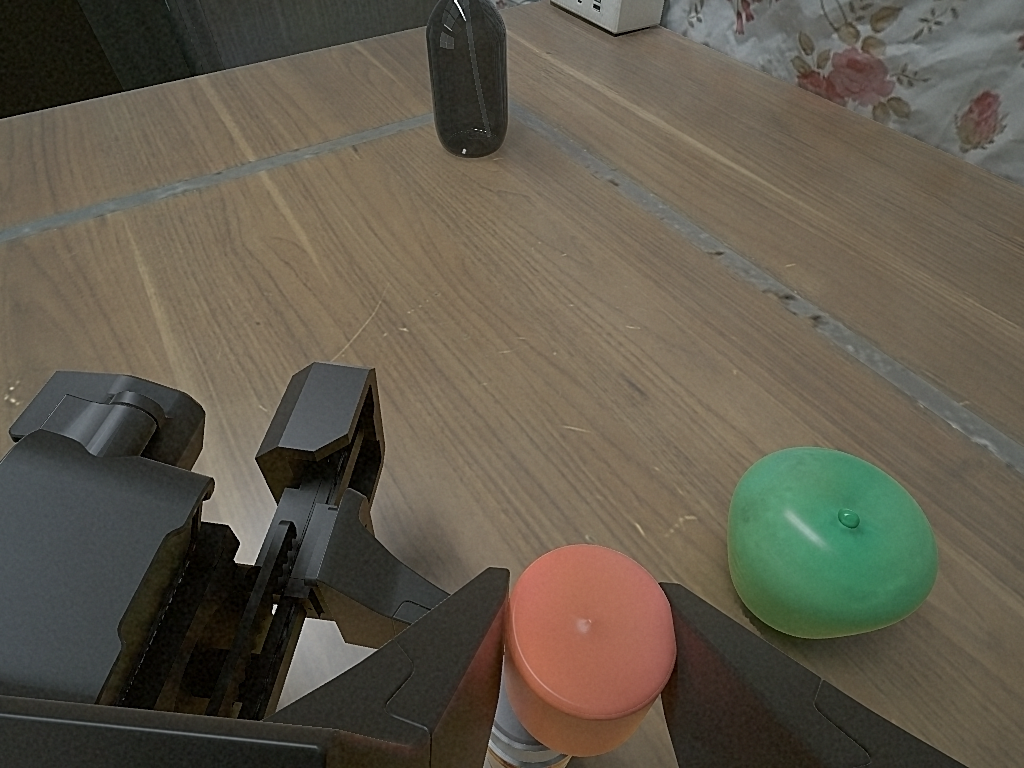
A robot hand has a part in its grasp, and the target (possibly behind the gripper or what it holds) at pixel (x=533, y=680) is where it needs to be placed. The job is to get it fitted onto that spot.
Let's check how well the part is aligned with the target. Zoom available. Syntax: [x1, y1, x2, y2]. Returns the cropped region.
[380, 438, 710, 768]
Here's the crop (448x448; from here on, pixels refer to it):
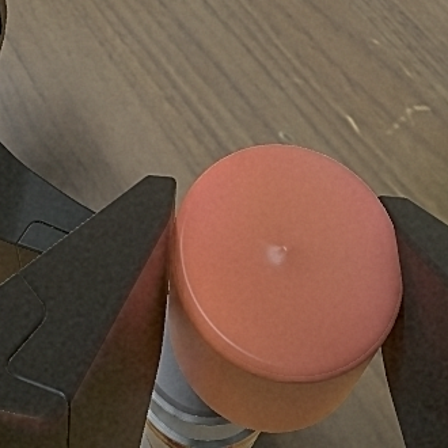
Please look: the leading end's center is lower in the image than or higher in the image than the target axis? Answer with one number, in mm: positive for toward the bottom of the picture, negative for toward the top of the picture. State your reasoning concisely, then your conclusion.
Leading end at (266, 316), target at (208, 328)
Gap along the axis ≈ 11.0 mm
Pushed straight on, it lands at (260, 334)
Its miss has a component of 5.4 px toward the bottom of the picture
Scale that way ≈ 7.4 px/mm
Offset = 5.4 / 7.4 = 0.7 mm
=> 0.7
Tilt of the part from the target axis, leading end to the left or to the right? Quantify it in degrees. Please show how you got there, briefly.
Leading end at (266, 316)
20 mm back along its center line: (282, 263)
If it were straight, that would be at (281, 275)
The difference has a component of 2.4 px to the right
At about 8.41 px/mm, that's 2.4 / 8.41 = 0.3 mm
Its top leans asin(0.3 / 20) = 1° that way, so its leading end points to the left
=> Left, 1°
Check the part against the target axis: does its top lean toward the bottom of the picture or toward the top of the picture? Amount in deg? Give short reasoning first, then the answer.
Leading end at (266, 316)
20 mm back along its center line: (282, 263)
If it were straight, that would be at (281, 275)
The difference has a component of 12.7 px toward the top of the picture
At about 8.93 px/mm, that's 12.7 / 8.93 = 1.4 mm
Its top leans asin(1.4 / 20) = 4° that way, so its leading end points toward the bottom of the picture
=> Up, 4°
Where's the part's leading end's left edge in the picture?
(168, 315)
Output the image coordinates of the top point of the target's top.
(207, 243)
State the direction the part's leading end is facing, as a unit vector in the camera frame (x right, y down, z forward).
[-0.01, 0.69, 0.72]
